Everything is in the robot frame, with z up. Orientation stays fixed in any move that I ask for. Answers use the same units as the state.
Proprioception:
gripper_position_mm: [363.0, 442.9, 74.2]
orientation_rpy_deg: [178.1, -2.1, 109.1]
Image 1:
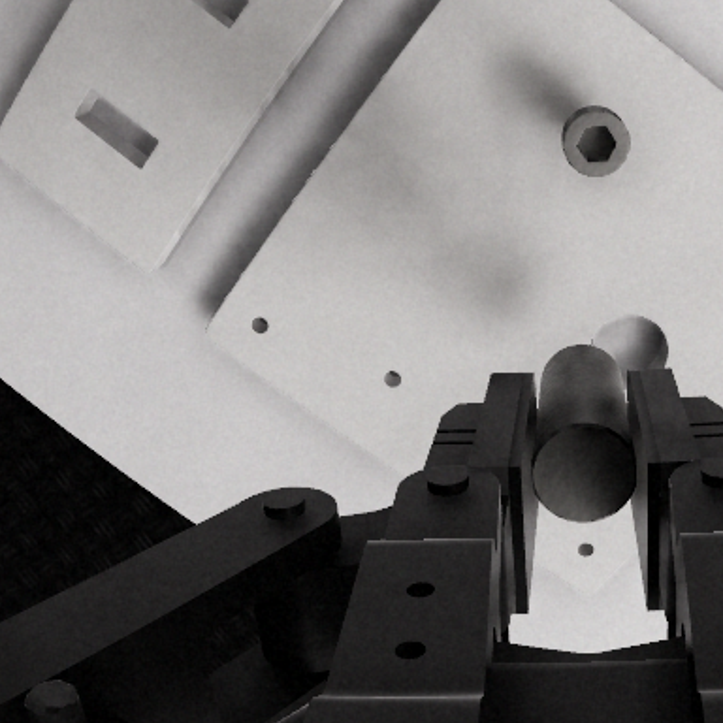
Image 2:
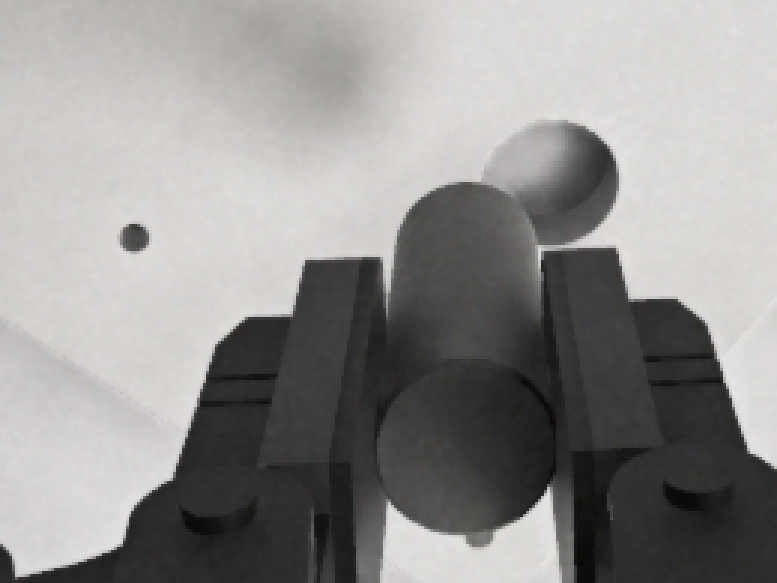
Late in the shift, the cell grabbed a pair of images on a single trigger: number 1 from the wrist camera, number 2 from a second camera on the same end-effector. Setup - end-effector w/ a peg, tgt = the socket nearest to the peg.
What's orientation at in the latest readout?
[178.1, -2.1, 109.1]
